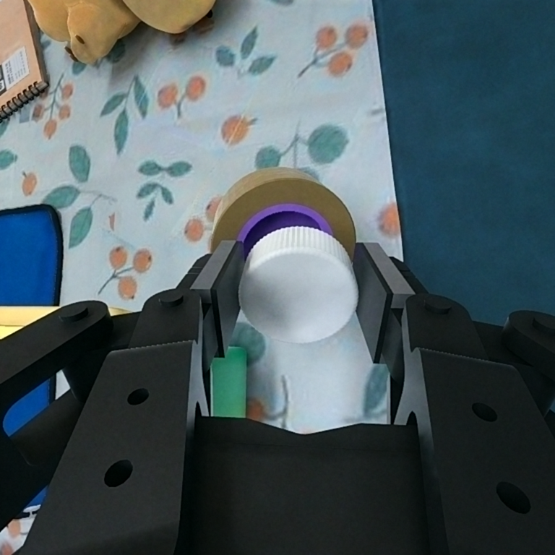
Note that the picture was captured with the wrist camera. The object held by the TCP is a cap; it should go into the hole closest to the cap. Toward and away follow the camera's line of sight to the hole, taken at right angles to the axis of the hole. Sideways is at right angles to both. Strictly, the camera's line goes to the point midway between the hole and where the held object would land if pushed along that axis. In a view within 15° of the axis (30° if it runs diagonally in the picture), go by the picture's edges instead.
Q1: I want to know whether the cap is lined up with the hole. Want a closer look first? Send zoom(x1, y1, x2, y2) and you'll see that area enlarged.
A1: zoom(220, 130, 410, 320)
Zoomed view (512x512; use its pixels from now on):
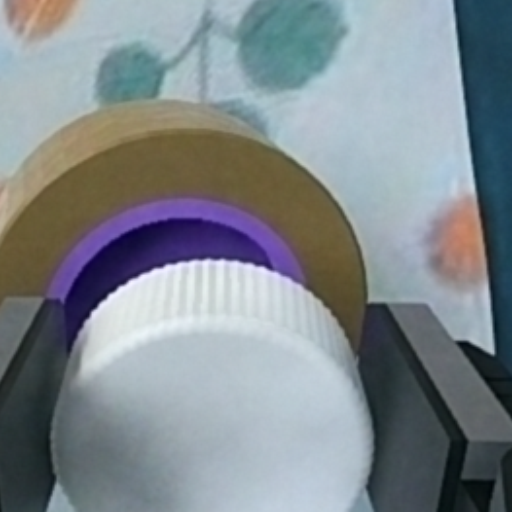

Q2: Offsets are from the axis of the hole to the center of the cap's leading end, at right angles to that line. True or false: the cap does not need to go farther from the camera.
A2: False

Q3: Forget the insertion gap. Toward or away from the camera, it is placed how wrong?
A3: Too much toward the camera

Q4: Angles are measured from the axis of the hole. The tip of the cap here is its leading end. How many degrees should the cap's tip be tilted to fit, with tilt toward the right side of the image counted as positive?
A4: -12°
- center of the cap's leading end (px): (209, 393)
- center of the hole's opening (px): (177, 334)
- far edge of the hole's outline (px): (215, 425)
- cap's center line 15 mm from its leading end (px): (209, 457)
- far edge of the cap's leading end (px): (251, 498)
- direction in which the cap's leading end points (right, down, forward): [0.06, -0.54, 0.84]
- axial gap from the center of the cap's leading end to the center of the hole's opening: 0.0279 m
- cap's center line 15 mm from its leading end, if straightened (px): (233, 451)
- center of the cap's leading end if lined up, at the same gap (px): (210, 415)
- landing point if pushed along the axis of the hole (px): (177, 314)
